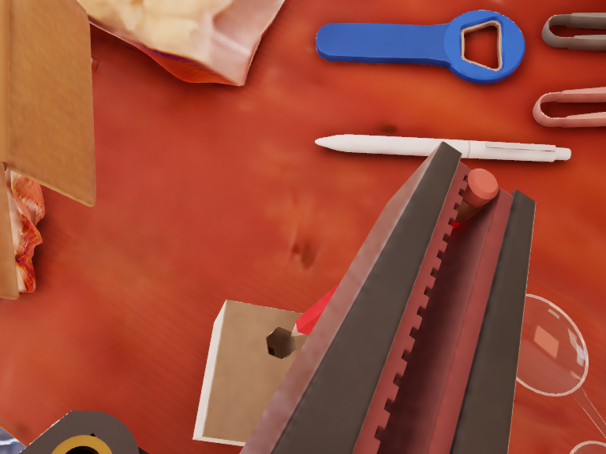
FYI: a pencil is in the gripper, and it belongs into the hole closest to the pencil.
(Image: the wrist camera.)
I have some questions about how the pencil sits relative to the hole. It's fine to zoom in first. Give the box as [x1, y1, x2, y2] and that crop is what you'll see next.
[240, 290, 340, 390]
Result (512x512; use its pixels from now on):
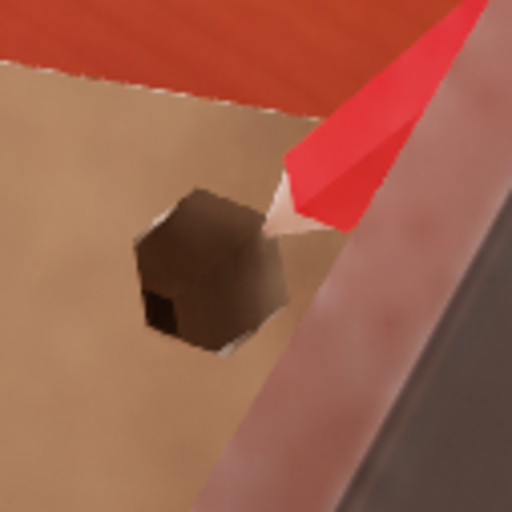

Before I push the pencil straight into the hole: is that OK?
Not yet. Tilt the pencil's rear end 3° left, pivoting on its leading end. Move the pencil 3 mm left and 2 mm down in the image. Then push it straight in.
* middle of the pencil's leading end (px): [264, 233]
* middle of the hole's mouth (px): [211, 271]
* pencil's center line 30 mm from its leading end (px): [387, 135]
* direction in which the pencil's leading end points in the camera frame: [-0.29, 0.39, 0.87]
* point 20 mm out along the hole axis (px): [271, 222]
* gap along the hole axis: 5 mm
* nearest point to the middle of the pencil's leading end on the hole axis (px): [224, 260]
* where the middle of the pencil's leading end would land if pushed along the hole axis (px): [251, 244]
